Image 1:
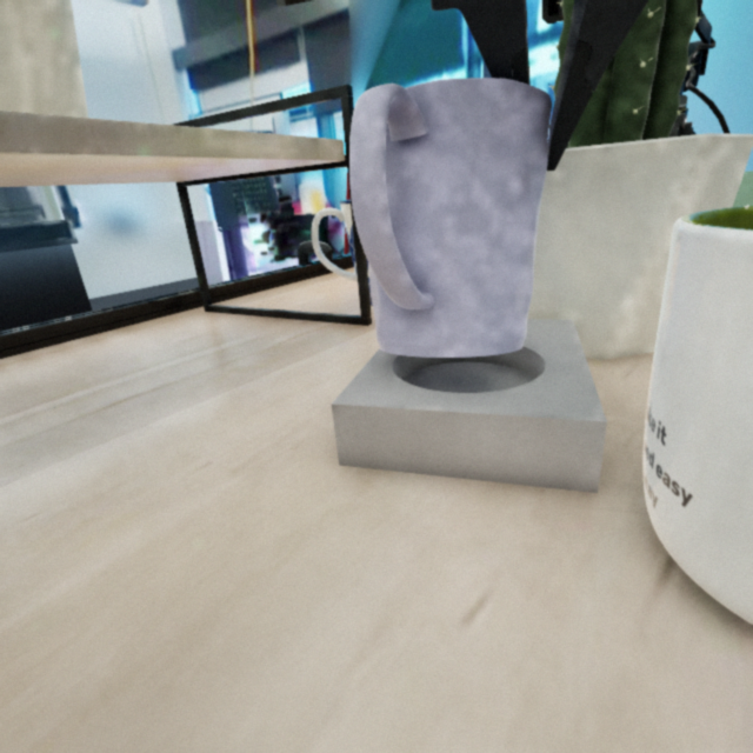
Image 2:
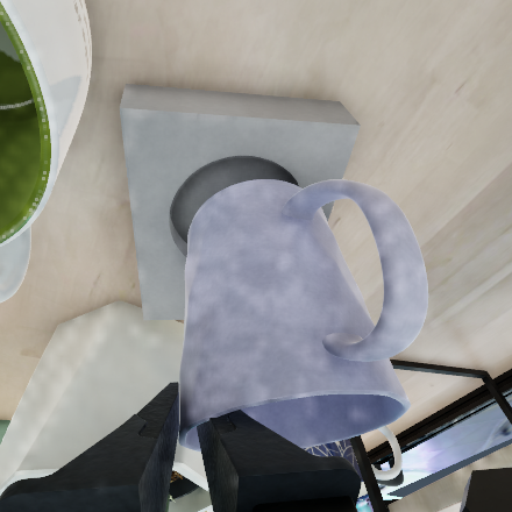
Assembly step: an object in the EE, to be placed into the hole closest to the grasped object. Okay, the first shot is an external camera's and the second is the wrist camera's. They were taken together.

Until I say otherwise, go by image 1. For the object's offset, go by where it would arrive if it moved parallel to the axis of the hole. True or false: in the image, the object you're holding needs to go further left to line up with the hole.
False
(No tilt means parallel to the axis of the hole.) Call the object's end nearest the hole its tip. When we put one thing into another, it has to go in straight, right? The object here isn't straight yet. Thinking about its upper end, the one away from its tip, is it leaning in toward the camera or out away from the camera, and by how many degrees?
Out away from the camera, 11 degrees.
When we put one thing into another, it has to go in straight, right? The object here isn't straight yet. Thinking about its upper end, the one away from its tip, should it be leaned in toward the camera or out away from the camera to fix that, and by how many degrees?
In toward the camera, 11 degrees.
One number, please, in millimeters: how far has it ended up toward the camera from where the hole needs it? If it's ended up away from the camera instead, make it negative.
-1.8 mm
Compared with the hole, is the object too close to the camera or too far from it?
Too far
